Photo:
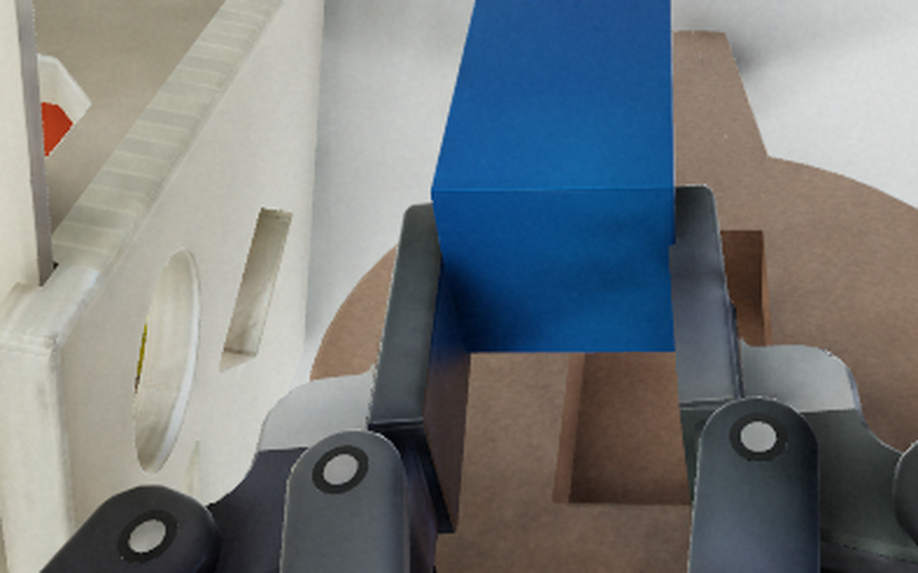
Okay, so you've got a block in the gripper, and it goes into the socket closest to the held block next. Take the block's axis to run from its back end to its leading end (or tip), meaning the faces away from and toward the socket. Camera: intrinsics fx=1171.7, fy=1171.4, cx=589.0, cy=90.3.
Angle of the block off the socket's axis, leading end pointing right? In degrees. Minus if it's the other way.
0
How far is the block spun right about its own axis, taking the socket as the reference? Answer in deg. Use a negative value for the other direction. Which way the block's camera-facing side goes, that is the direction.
1
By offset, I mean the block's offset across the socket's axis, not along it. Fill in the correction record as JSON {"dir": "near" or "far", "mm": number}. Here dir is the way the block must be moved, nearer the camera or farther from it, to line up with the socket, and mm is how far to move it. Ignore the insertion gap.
{"dir": "near", "mm": 2.2}
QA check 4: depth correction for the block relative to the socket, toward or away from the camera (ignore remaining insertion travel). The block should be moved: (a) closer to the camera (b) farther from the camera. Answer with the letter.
a
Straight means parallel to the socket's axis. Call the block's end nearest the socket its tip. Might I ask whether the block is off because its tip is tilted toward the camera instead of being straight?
No
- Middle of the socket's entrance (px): (671, 348)
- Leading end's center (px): (579, 205)
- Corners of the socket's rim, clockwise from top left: (584, 231), (762, 229), (787, 506), (551, 503)
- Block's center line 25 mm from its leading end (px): (568, 73)
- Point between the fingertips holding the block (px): (565, 243)
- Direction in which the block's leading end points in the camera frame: [0.06, 0.80, 0.59]
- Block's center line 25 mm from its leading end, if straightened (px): (567, 63)
